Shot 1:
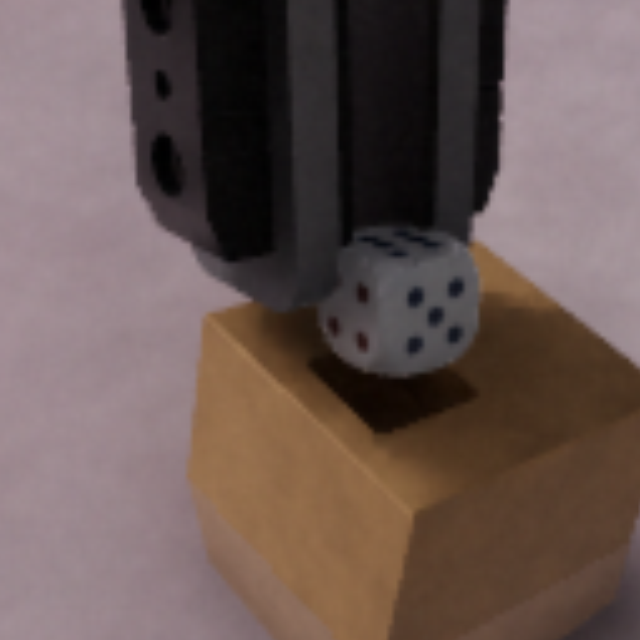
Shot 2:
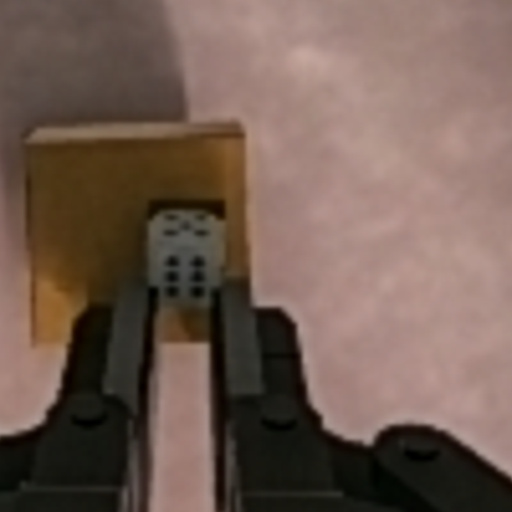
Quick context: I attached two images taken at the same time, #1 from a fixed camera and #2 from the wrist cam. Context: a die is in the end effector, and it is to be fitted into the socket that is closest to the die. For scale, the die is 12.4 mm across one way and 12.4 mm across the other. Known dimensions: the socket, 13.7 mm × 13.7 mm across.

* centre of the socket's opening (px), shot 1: (393, 379)
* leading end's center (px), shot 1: (398, 352)
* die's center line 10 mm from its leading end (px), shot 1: (400, 264)
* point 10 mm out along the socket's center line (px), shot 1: (408, 304)
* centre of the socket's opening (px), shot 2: (186, 237)
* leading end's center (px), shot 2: (186, 242)
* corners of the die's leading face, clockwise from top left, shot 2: (150, 208), (223, 210), (221, 275), (149, 273)
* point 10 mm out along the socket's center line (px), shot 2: (187, 249)
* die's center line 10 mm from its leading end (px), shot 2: (185, 270)
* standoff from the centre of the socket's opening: 3.5 mm
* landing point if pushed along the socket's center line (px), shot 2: (186, 238)
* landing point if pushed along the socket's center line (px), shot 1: (393, 378)
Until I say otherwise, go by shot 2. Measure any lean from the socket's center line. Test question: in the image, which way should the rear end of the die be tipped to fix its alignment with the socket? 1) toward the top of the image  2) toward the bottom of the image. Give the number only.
1
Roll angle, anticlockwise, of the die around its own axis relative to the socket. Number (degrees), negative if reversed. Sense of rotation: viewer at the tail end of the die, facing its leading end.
-3
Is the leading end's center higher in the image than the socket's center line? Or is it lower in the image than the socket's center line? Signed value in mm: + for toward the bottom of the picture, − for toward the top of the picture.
0.2
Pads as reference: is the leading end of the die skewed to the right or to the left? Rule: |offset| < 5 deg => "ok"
ok
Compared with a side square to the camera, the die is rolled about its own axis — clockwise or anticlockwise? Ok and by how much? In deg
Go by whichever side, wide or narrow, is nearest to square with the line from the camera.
anticlockwise, 1 deg
